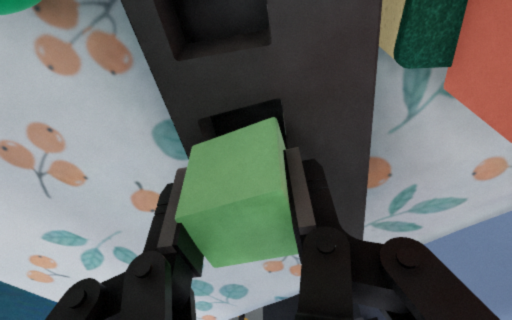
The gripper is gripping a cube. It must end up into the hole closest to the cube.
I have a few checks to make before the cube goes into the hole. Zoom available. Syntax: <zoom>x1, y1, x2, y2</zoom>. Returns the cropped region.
<zoom>160, 40, 400, 280</zoom>
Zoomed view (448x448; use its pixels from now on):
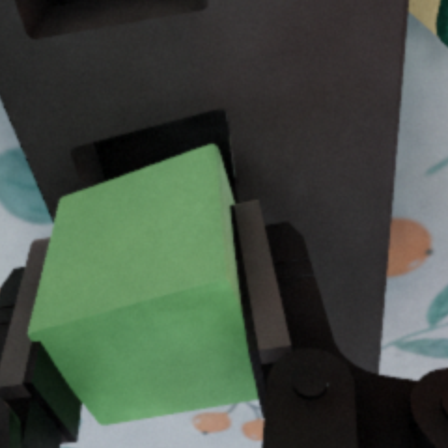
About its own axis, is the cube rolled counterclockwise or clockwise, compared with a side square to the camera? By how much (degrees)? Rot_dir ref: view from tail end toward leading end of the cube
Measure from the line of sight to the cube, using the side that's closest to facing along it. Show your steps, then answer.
Across its leading end, its midline runs from x=85, y=243 to x=236, y=207
Square to the camera, that would run from x=79, y=225 to x=238, y=226
So it's rolled about 19° counterclockwise
=> counterclockwise, 19°
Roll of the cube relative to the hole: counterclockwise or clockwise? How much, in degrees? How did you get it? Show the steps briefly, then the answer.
Across its leading end, its midline runs from x=85, y=243 to x=236, y=207
Matched to the hole, that would run from x=82, y=237 to x=238, y=213
So it's rolled about 6° counterclockwise
=> counterclockwise, 6°
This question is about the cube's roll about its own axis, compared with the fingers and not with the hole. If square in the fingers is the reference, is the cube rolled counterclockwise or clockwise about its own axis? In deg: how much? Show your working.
Across its leading end, its midline runs from x=85, y=243 to x=236, y=207
Square in the fingers, that would run from x=83, y=239 to x=237, y=212
So it's rolled about 5° counterclockwise
=> counterclockwise, 5°
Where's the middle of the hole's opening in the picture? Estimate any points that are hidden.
x=161, y=190
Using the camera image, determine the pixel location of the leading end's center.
x=159, y=225
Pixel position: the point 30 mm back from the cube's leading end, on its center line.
x=158, y=327
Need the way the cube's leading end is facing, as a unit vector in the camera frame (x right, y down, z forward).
[-0.02, -0.66, 0.75]
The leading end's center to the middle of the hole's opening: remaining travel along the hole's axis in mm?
12.4 mm
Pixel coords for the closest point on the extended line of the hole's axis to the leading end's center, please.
x=160, y=220
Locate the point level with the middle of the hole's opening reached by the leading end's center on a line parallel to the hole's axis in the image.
x=160, y=195
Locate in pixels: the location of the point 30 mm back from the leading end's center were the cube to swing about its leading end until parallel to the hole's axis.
x=155, y=323
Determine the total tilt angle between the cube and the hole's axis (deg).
3°
